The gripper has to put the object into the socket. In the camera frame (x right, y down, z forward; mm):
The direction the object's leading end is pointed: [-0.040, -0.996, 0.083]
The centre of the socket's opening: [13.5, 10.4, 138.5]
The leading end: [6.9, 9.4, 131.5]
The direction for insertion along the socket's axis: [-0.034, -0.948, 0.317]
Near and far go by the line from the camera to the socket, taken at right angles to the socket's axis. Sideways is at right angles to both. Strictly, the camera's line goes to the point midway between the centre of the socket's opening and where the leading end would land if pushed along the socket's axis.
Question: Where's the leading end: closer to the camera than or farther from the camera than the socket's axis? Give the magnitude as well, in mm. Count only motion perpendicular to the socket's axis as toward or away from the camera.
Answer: Closer, 7.5 mm
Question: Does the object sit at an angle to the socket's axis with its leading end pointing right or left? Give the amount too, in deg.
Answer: Right, 0.8 deg
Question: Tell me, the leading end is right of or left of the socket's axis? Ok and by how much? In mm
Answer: Left, 6.1 mm
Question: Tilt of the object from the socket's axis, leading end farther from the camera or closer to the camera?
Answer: Closer
